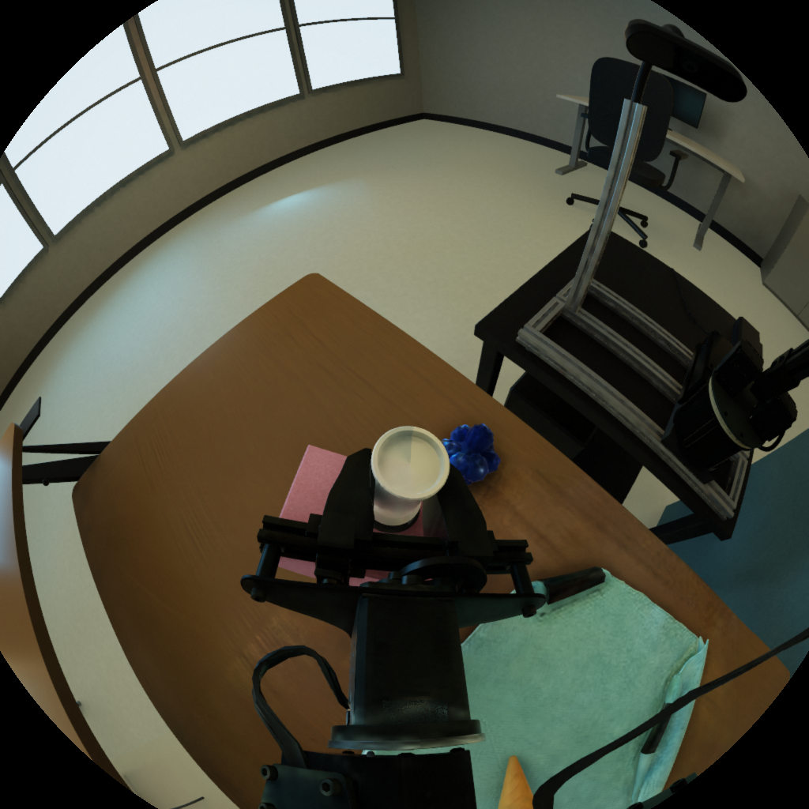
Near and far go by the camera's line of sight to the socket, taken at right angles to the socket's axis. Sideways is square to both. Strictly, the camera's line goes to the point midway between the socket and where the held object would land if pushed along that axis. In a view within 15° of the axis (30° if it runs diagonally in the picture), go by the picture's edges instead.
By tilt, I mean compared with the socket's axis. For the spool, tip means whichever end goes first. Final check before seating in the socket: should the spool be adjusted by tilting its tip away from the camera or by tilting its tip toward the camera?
It should be adjusted by tilting its tip 15° toward the camera.

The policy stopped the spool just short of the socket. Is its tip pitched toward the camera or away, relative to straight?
Its tip is pitched away from the camera.
